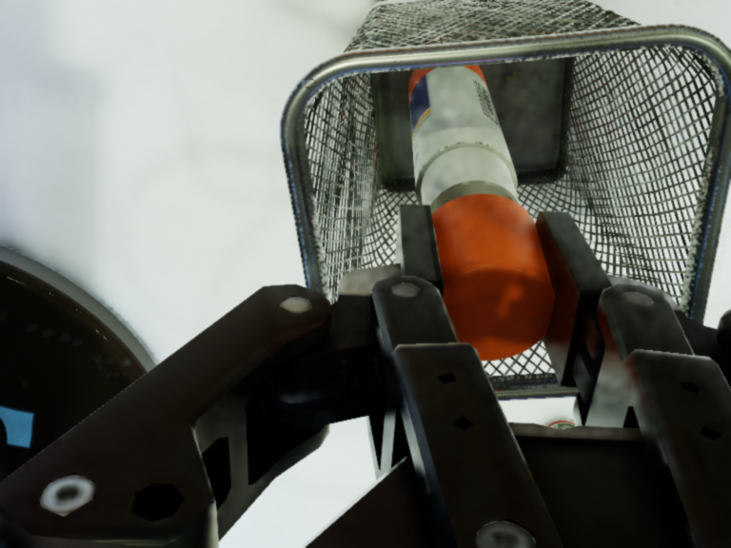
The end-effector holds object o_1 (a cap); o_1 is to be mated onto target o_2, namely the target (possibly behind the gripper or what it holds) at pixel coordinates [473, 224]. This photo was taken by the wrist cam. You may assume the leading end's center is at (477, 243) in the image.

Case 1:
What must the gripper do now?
Tilt the cap's tail end 4.9 deg closer to the camera, pivoting on its leading end. Shift the cap 1.7 mm farther from the camera. Then push it straight on.
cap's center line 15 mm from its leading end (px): (484, 284)
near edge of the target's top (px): (464, 181)
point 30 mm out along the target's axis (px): (487, 295)
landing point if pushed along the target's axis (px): (472, 218)
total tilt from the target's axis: 4.9 deg
